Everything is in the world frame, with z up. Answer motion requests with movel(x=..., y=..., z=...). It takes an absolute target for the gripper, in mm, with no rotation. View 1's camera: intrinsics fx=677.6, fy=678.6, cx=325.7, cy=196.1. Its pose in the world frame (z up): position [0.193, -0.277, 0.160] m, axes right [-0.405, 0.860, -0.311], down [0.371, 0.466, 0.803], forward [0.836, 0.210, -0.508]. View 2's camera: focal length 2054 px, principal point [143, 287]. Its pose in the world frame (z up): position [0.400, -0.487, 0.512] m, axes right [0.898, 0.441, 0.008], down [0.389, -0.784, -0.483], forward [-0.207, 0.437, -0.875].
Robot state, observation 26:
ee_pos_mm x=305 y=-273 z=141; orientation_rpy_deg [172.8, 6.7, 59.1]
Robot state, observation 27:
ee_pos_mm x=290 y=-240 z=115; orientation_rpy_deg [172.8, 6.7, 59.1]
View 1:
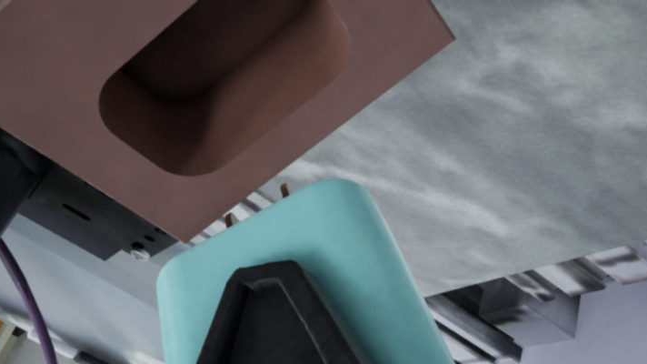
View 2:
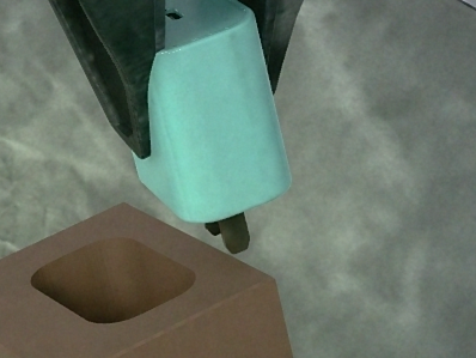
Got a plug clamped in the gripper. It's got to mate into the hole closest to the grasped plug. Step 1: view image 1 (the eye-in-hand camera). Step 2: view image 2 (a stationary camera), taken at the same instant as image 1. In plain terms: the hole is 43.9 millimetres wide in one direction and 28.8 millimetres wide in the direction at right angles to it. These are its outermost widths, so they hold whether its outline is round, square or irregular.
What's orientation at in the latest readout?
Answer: [172.8, 6.7, 59.1]

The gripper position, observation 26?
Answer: x=305 y=-273 z=141

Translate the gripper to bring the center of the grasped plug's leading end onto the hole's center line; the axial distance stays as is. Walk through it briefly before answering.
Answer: Now at x=290 y=-240 z=115
Move by x=-23 y=-17 z=-5
x: 290 - 23 = 267
y: -240 - 17 = -257
z: 115 - 5 = 110
=> movel(x=267, y=-257, z=110)
